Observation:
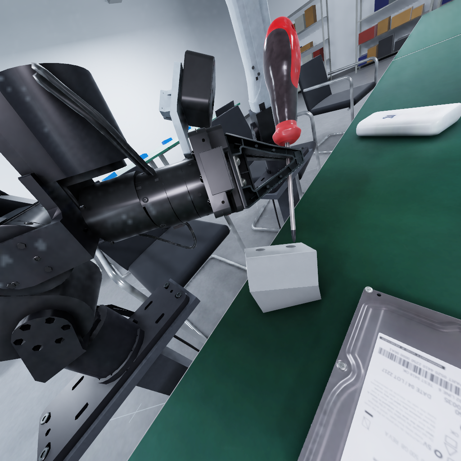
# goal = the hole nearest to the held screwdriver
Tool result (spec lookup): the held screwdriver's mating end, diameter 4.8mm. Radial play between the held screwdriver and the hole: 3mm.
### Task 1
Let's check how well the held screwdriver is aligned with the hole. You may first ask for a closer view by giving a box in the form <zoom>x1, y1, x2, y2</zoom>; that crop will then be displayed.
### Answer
<zoom>230, 180, 330, 280</zoom>
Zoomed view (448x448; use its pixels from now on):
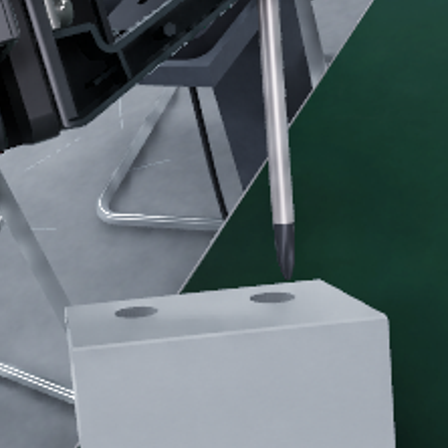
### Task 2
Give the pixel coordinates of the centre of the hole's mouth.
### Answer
(272, 297)
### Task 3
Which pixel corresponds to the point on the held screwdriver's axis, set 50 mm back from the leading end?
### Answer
(274, 70)
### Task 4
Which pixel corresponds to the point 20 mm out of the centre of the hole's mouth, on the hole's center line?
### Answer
(266, 216)
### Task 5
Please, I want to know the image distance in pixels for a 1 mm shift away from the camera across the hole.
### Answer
1.0
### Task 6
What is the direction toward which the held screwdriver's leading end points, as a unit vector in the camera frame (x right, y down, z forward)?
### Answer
[0.10, 0.99, 0.12]
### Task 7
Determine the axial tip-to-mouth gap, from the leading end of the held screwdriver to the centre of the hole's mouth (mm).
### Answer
4 mm
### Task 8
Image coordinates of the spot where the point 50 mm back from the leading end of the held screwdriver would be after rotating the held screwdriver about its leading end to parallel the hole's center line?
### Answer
(272, 70)
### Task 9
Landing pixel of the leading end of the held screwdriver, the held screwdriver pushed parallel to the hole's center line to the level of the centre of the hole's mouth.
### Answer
(288, 297)
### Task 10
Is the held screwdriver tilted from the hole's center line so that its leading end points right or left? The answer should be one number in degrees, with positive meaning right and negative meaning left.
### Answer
-1
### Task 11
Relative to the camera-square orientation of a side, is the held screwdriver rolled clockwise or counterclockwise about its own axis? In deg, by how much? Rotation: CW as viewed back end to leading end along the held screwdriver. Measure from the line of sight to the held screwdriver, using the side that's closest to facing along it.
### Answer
Unclear from this view: probably between 16 degrees clockwise and 29 degrees counterclockwise. I'd look again from closer, or from another side.
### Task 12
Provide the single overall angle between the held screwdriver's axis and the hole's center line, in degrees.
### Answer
1 degree
